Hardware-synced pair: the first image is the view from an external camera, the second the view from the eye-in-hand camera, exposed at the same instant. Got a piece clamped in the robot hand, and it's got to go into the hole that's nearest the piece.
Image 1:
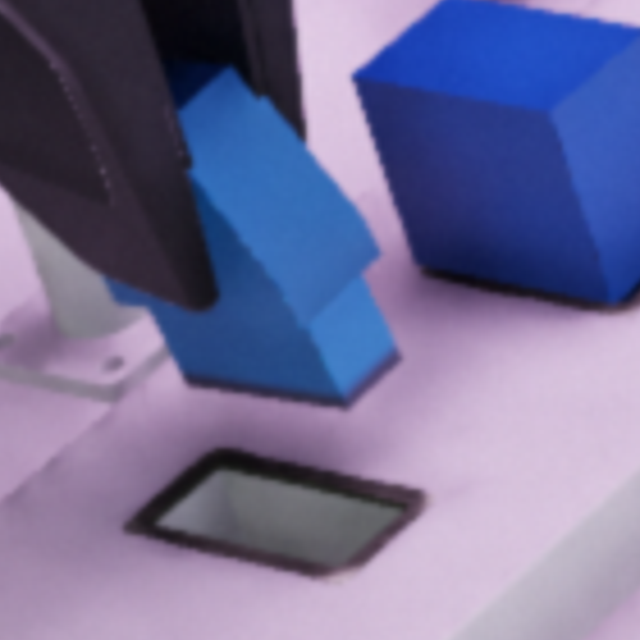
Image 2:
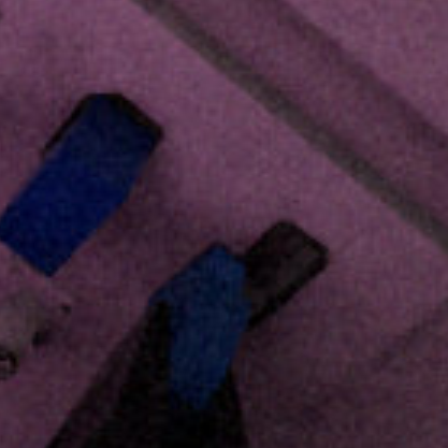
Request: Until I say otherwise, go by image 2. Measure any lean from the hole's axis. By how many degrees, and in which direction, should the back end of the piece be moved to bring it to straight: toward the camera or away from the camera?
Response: 6°, toward the camera

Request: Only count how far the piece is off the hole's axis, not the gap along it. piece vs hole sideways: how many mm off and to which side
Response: 11.2 mm, left

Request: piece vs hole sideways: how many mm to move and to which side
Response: 11.2 mm, right
